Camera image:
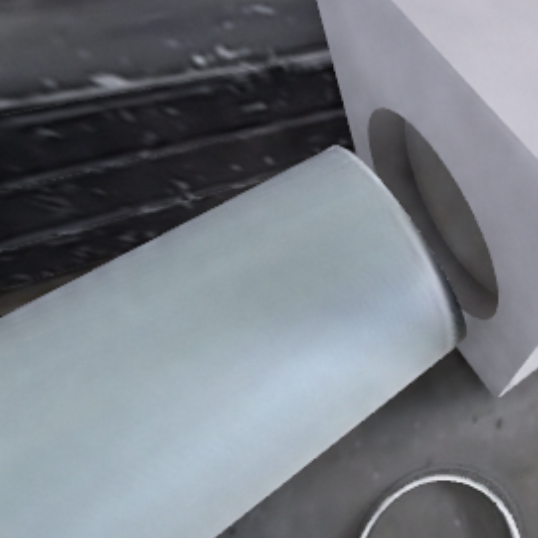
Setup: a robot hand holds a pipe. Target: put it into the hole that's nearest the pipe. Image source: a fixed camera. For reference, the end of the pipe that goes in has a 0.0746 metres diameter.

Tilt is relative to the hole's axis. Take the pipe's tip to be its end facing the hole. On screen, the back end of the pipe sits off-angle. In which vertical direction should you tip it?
Up
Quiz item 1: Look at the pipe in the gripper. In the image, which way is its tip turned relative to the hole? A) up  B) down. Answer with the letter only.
A
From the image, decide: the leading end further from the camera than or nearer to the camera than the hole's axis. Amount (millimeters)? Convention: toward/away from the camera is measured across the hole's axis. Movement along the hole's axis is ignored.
Can't tell exactly from this view: probably between 3.0 mm further and 13.0 mm further. A closer look or another angle would help.
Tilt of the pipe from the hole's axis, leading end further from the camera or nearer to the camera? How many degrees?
0 deg
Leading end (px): x=400, y=252
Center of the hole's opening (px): x=430, y=226
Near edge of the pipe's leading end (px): x=428, y=239
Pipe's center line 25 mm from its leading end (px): x=336, y=294
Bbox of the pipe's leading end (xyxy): [331, 144, 469, 338]
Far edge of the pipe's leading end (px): x=384, y=260
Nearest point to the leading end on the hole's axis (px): x=398, y=243
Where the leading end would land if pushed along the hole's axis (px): x=430, y=236
